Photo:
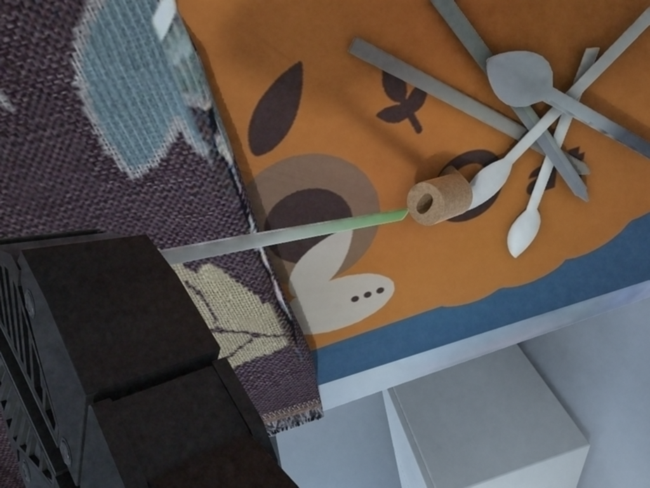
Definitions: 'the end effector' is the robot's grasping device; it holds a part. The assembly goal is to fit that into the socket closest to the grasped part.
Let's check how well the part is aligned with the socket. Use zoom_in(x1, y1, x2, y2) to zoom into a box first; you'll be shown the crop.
zoom_in(350, 170, 470, 290)
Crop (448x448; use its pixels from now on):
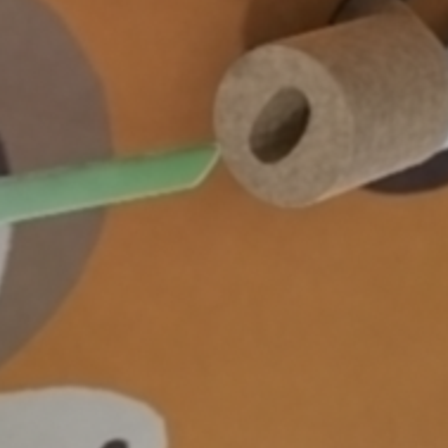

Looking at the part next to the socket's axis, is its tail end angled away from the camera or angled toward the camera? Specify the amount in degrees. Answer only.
toward, 6°

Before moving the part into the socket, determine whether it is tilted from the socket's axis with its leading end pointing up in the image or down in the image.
down

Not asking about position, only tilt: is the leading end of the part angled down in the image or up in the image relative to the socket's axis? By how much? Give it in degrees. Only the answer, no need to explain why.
down, 4°

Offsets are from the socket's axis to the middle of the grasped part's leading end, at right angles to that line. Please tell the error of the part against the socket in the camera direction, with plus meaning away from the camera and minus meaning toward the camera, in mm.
-1.6 mm

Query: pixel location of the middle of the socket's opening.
x=279, y=126

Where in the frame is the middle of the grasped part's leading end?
x=204, y=165

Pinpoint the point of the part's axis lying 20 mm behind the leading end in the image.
x=125, y=180

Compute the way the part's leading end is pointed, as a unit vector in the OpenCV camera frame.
[0.67, -0.15, 0.73]

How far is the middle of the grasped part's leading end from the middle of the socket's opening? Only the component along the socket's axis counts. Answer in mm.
22.3 mm

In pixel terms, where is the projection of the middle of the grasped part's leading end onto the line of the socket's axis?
x=191, y=154

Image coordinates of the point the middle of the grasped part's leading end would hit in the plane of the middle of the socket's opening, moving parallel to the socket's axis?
x=291, y=136

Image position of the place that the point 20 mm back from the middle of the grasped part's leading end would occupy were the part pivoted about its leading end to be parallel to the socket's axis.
x=116, y=194
